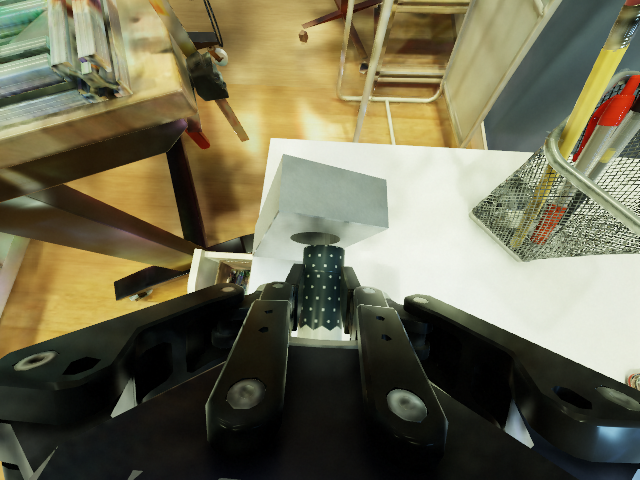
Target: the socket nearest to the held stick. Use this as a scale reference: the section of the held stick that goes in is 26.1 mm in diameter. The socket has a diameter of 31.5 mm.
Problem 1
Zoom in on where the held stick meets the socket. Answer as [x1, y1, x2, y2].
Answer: [220, 170, 410, 360]
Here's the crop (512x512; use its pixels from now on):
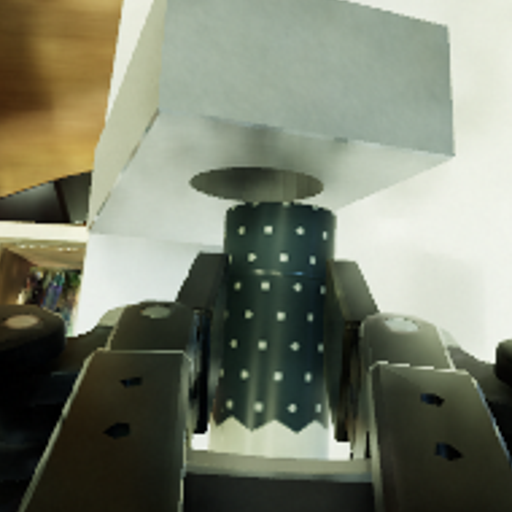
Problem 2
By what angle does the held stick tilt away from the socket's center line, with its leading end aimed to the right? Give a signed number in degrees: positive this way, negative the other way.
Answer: 0.8
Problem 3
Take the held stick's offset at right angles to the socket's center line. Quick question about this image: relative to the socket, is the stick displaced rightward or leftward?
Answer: It's displaced rightward.
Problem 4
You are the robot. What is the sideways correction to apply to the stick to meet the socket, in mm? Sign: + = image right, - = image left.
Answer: -5.8 mm
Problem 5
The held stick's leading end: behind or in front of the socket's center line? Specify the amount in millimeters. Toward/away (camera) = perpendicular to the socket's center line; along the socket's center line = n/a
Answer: Can't tell exactly from this view: somewhere between 7.0 mm in front and 3.0 mm behind. A closer look or another angle would help.
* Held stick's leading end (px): [281, 213]
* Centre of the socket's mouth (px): [257, 186]
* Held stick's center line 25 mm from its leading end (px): [276, 322]
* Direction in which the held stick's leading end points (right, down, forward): [0.04, -0.97, 0.24]
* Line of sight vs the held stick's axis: 78.1 degrees
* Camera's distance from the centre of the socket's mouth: 14.7 cm
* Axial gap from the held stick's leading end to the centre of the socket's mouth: 6.0 mm
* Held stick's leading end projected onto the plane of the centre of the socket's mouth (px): [281, 188]
